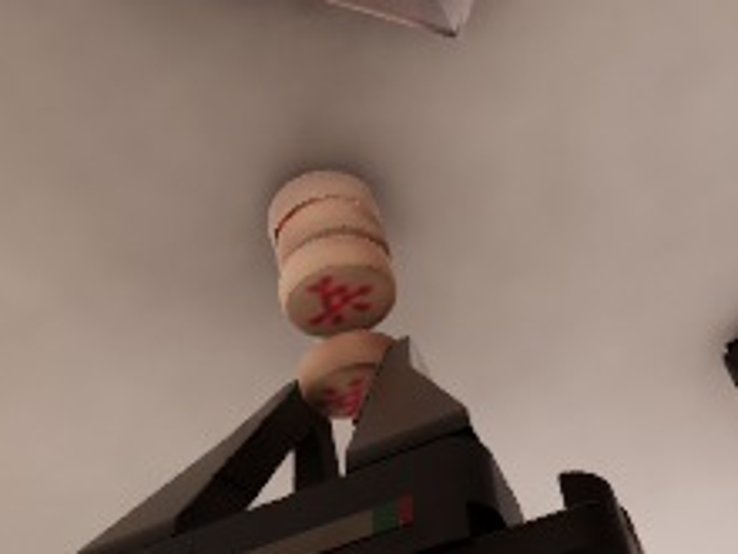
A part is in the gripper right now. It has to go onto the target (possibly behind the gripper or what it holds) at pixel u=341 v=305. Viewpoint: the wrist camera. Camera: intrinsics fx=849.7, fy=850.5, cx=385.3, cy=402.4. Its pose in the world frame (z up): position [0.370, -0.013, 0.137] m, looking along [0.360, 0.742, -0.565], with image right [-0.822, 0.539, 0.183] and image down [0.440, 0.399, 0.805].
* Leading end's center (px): x=351, y=358
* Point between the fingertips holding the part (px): x=359, y=380
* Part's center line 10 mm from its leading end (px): x=358, y=393
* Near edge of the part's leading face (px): x=344, y=328
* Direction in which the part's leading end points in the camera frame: [-0.19, -0.85, 0.49]
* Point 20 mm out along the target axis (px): x=356, y=374
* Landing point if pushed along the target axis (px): x=349, y=351
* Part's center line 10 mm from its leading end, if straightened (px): x=357, y=391
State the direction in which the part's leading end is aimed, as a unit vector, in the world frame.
[-0.04, -0.08, -1.00]
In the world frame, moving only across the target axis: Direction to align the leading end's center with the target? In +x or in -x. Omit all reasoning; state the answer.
-x
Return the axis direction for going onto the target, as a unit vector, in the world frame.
[0.00, 0.00, -1.00]
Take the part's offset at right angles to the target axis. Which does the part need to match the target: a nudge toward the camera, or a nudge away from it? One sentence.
It needs a nudge toward the camera.
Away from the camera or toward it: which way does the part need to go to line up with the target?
toward
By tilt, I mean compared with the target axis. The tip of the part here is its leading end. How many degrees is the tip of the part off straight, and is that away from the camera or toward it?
5°, toward the camera
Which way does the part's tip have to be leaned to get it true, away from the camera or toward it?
Away
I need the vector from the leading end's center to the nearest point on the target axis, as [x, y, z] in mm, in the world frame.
[-8.4, -14.9, 0.0]
